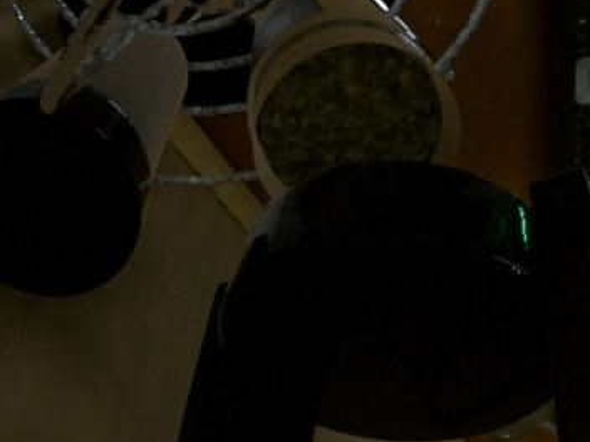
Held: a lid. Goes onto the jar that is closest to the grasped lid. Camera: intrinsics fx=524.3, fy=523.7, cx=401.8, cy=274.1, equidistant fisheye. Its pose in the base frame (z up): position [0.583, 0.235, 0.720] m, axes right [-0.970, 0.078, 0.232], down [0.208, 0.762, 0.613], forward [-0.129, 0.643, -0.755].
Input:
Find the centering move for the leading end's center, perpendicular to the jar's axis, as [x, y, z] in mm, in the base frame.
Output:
[-0.8, -6.5, 0.0]
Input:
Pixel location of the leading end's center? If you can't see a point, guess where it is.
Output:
(401, 293)
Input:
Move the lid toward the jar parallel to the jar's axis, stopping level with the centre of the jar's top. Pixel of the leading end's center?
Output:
(353, 159)
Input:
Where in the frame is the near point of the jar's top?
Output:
(322, 45)
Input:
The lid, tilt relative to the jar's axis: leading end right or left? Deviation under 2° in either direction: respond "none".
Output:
Right
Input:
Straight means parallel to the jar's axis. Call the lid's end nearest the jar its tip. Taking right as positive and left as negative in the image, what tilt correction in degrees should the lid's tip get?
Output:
-19°
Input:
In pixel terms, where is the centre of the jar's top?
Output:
(353, 129)
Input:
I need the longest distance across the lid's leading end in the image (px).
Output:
323 px
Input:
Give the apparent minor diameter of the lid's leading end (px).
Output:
217 px
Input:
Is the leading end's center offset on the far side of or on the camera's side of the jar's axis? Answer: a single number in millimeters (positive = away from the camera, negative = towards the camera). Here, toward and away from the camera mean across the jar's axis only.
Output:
6.2
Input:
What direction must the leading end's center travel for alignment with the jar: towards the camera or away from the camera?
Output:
Towards
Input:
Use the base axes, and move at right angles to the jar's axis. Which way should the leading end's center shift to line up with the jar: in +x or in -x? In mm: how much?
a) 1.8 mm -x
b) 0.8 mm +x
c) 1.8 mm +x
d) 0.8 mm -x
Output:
d
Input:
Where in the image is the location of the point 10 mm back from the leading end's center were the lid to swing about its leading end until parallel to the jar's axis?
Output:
(420, 344)
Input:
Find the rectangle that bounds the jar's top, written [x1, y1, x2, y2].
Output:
[260, 40, 441, 208]
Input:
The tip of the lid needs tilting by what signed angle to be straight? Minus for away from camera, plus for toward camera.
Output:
-4°
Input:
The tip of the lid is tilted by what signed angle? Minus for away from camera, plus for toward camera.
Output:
+4°
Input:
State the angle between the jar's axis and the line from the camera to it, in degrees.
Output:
24°
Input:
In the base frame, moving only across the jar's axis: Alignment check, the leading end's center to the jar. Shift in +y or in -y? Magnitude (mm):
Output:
-y, 6.5 mm
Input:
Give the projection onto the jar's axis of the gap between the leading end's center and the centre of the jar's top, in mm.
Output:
42.6 mm
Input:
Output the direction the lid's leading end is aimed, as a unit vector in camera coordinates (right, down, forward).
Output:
[0.07, -0.74, 0.67]
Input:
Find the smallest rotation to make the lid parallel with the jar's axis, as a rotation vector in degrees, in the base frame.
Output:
[7, -18, 0]
